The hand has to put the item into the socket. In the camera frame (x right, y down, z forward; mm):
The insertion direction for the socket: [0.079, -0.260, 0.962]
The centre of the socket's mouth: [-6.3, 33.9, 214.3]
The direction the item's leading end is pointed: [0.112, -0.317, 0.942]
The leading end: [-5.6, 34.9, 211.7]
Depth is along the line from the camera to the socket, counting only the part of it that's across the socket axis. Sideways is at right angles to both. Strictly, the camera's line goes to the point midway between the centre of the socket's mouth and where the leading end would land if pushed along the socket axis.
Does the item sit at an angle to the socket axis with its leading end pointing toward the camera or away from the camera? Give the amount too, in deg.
toward, 4°

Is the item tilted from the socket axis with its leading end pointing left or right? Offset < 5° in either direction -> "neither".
neither

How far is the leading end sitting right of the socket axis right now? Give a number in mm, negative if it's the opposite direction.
0.9
